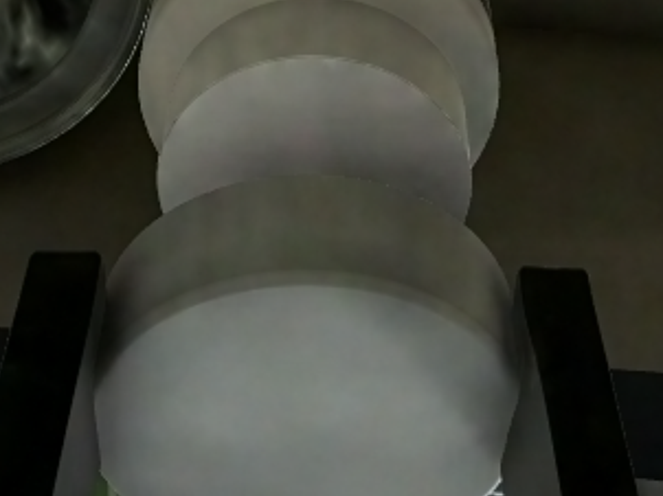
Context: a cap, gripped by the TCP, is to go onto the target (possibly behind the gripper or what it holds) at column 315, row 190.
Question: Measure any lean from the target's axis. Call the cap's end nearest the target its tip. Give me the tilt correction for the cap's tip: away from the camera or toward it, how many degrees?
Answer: Away from the camera, 2.4°
